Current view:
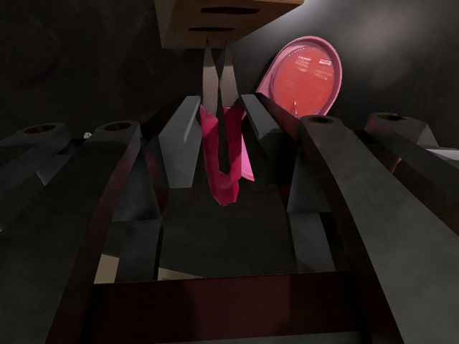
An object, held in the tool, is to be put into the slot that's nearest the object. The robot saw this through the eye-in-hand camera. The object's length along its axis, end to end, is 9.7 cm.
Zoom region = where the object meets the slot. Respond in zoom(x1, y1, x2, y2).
zoom(90, 0, 280, 190)
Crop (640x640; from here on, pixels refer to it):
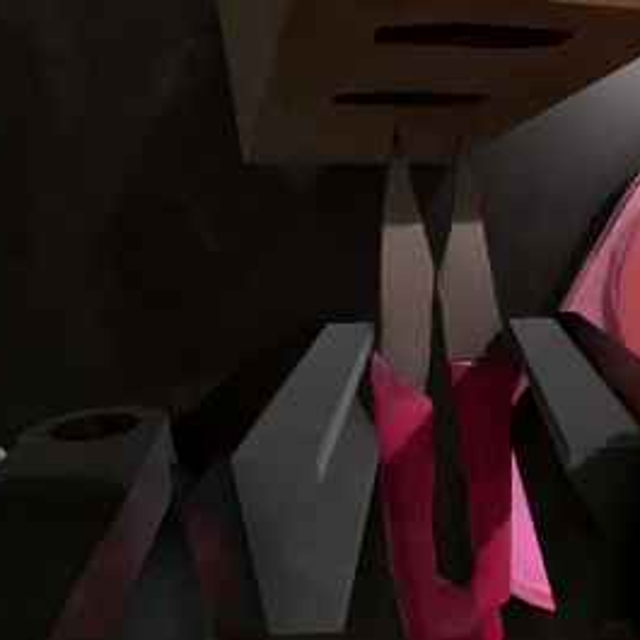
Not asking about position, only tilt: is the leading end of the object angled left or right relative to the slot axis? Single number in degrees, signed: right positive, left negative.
+0.4
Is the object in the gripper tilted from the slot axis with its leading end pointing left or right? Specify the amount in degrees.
Right, 0.4°
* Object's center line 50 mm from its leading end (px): (447, 462)
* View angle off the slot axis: 77.7°
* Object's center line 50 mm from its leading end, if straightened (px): (449, 461)
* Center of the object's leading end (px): (426, 127)
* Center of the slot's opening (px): (412, 99)
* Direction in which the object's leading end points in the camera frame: [-0.05, -0.92, -0.40]
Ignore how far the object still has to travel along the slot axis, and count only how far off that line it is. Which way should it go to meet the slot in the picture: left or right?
Left
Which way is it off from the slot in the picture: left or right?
Right
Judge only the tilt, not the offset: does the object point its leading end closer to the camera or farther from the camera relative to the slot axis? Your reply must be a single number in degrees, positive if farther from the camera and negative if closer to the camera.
+0.4
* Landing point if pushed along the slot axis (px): (425, 102)
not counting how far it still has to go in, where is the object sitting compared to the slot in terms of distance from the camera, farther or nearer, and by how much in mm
farther, 2.3 mm
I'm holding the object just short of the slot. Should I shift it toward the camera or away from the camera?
I should shift it toward the camera.
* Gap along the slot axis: 3.0 mm
